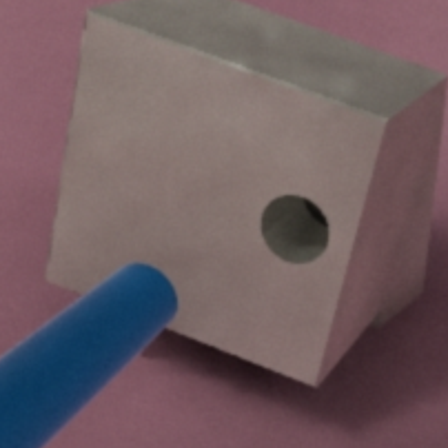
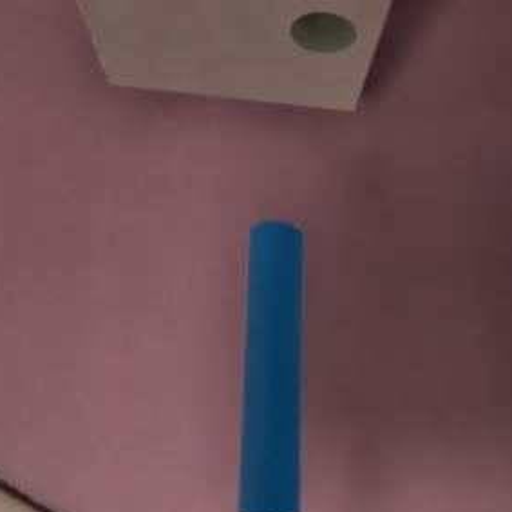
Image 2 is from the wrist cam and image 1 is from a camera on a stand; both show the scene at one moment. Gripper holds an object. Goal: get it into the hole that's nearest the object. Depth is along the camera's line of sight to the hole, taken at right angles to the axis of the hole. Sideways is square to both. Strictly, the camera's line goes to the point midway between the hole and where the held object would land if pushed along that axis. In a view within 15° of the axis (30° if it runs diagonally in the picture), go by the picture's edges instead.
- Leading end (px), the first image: [148, 293]
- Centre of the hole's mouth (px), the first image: [294, 229]
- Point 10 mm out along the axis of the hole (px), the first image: [263, 256]
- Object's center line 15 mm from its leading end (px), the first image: [69, 360]
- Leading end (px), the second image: [276, 226]
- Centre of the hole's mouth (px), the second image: [323, 33]
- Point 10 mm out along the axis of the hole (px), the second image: [320, 104]
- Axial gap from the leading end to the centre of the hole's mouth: 27.6 mm
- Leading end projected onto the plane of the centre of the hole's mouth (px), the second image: [283, 28]
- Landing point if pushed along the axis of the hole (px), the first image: [255, 214]
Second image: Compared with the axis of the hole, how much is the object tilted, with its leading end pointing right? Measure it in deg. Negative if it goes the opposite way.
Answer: 0
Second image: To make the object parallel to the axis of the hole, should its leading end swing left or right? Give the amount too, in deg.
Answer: 0°
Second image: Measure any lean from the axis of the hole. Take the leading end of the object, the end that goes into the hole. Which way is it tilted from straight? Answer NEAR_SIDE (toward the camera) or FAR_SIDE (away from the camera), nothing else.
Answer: NEAR_SIDE
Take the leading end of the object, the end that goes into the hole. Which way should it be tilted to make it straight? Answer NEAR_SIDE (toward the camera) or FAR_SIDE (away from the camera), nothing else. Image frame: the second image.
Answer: FAR_SIDE
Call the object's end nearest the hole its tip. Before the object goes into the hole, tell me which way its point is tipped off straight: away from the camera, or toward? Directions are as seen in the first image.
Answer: Toward
